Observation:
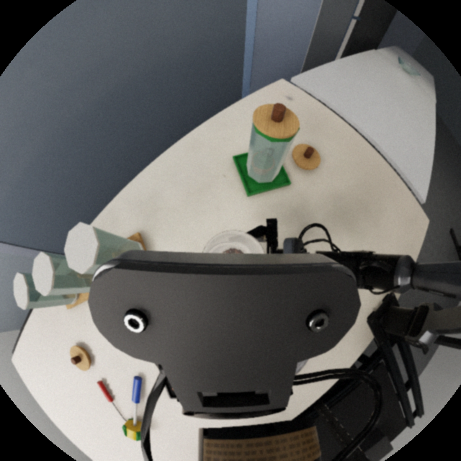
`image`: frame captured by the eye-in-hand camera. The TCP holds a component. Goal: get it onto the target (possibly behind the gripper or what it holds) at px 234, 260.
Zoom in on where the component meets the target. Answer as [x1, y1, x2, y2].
[180, 220, 280, 320]
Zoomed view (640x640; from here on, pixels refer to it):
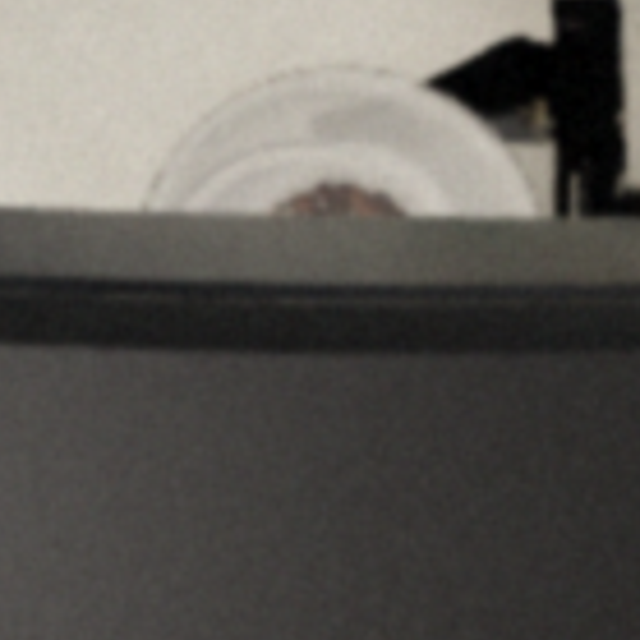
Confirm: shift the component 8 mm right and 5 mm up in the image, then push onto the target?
Not yet. Tilt the component's tail end 4° left and 9° up in the image, pivoting on its bottom. Then make that move, and slide it straight on.
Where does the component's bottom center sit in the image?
[299, 283]
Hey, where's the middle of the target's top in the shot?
[348, 259]
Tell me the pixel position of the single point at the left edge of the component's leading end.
[155, 283]
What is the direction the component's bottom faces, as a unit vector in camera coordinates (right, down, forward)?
[-0.06, 0.06, 1.00]
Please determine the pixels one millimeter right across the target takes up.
5.8
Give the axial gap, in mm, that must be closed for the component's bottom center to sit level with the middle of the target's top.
Hard to tell when looking along the axis: probably 4 to 26 mm. A side view would settle it.
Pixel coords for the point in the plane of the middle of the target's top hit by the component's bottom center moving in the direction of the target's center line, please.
[300, 285]
